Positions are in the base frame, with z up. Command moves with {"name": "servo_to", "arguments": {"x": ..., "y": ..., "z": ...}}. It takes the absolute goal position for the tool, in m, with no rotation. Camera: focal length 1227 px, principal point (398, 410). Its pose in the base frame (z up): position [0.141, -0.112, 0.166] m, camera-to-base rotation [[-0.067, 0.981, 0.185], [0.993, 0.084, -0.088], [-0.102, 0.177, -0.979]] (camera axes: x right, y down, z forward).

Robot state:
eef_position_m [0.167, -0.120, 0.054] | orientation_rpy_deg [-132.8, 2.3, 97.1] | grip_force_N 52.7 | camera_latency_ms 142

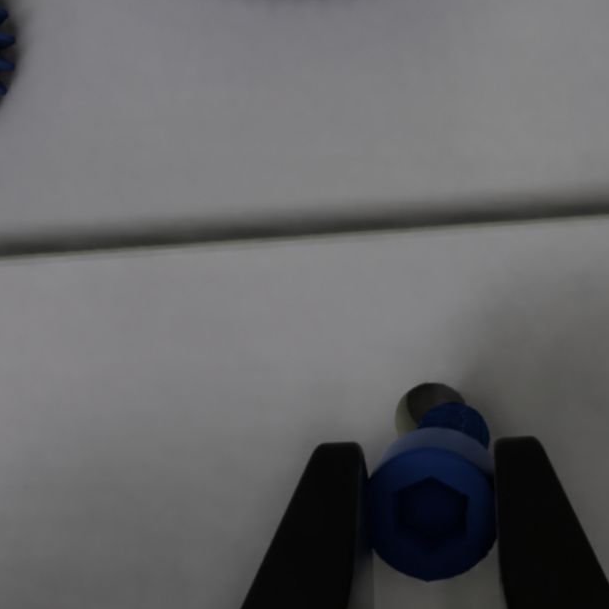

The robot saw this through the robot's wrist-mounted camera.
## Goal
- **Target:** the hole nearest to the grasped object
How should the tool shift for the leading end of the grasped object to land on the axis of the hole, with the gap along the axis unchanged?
{"name": "servo_to", "arguments": {"x": 0.167, "y": -0.123, "z": 0.054}}
